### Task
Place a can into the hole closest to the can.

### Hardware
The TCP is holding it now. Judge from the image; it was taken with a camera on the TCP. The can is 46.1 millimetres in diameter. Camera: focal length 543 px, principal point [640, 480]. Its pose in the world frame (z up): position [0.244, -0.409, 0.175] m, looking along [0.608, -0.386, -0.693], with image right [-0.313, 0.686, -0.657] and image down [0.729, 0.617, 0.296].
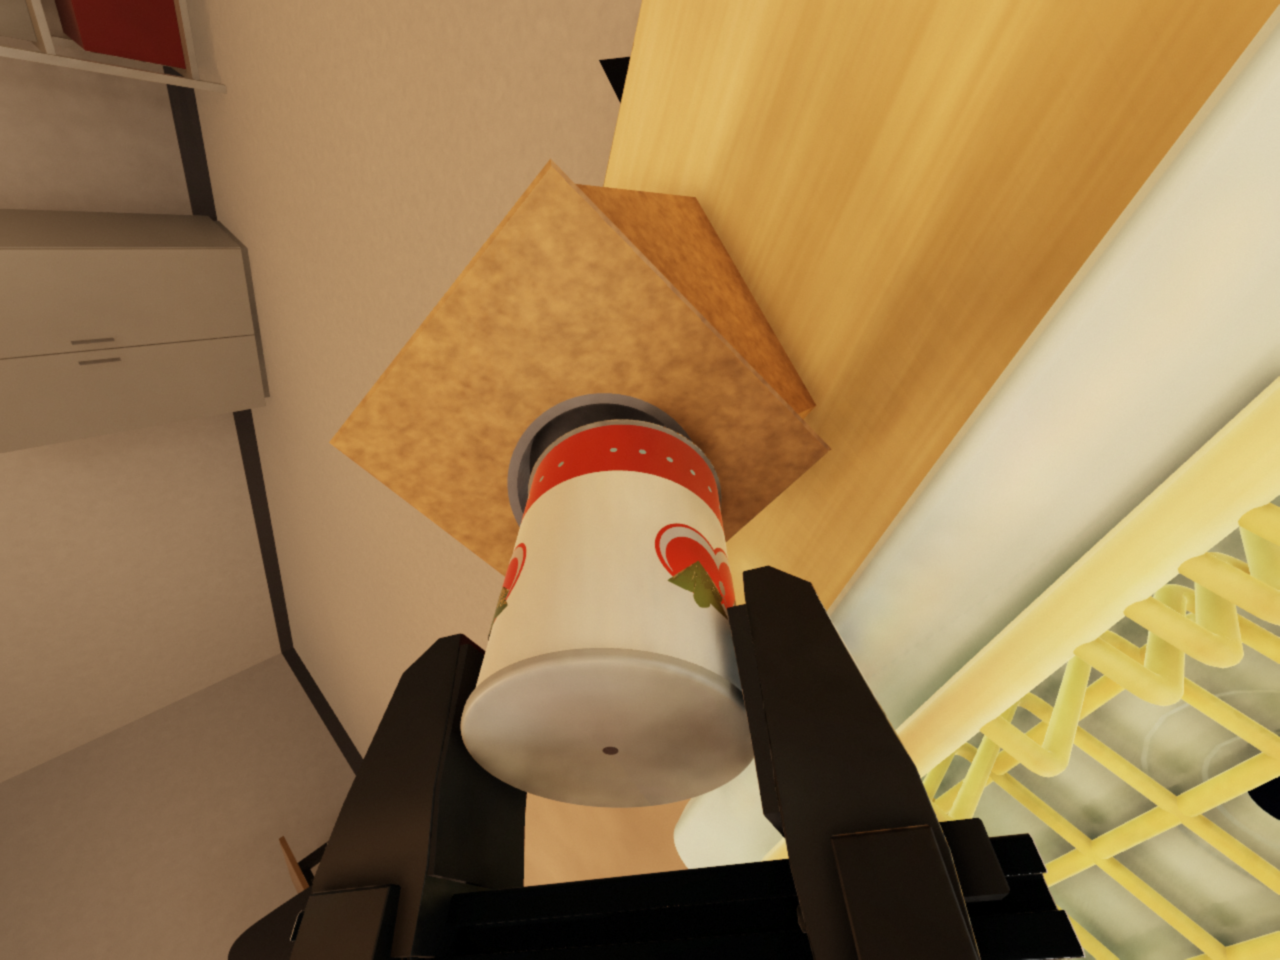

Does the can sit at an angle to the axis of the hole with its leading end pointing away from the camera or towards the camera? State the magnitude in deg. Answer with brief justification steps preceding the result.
If it were straight, the can would be seen about 23° from end-on
It's seen about 40° from end-on
Its tail end leans 40 - 23 = 17° away from the camera, so its leading end points towards the camera
Answer: towards, 17°
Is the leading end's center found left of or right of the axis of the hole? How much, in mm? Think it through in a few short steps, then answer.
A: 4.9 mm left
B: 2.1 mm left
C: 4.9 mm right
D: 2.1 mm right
Leading end at [624, 501], hole at [606, 490]
Gap along the axis ≈ 13.7 mm
Pushed straight in, it lands at [626, 480]
Its miss has a component of 18.4 px right
Scale that way ≈ 3.78 px/mm
Offset = 18.4 / 3.78 = 4.9 mm
Answer: C
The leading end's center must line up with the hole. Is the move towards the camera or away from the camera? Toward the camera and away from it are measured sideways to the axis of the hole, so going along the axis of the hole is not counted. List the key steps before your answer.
Leading end at [624, 501], hole at [606, 490]
Gap along the axis ≈ 13.7 mm
Pushed straight in, it lands at [626, 480]
Its miss has a component of 12.4 px towards the camera
Scale that way ≈ 3.5 px/mm
Offset = 12.4 / 3.5 = 3.5 mm
Answer: away
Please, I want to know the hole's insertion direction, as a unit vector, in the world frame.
[0.31, -0.58, -0.75]
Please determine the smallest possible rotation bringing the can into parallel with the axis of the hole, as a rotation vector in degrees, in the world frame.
[4, -12, 11]
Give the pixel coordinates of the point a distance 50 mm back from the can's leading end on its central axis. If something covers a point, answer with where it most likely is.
[613, 693]
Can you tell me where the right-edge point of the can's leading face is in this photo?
[719, 509]
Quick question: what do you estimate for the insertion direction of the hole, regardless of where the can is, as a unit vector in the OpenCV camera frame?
[0.00, -0.36, 0.93]
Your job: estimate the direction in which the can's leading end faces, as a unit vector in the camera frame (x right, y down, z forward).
[0.02, -0.62, 0.79]
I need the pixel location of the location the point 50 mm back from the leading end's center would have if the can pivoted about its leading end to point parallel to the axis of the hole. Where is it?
[616, 628]
